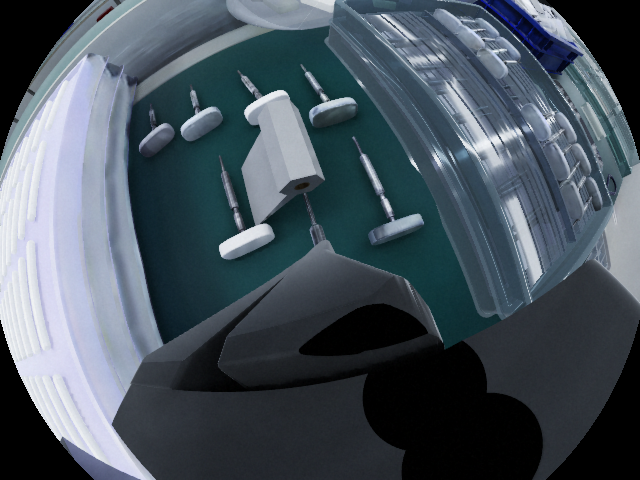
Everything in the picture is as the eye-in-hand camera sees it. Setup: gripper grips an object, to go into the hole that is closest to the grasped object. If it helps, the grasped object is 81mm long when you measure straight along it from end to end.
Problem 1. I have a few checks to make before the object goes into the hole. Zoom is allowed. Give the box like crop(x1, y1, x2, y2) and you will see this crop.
crop(250, 160, 350, 260)
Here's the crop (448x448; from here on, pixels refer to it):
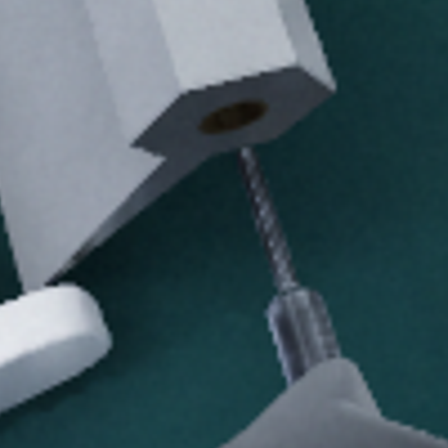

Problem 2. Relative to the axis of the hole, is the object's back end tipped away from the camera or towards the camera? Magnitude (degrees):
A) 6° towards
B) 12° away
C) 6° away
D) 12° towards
D

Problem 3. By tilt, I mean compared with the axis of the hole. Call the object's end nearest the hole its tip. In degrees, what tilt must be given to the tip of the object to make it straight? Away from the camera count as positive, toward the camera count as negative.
-12°

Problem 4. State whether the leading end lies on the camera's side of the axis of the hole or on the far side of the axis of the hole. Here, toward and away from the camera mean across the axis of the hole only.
Far side

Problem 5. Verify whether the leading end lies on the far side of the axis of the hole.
Yes

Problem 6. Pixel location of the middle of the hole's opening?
(233,117)

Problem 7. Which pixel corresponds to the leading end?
(244,150)

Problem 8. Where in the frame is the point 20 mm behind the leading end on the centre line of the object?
(296,311)

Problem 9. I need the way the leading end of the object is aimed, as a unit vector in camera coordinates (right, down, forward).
[-0.29, -0.90, 0.31]

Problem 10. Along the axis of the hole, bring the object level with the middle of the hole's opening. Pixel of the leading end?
(237,128)
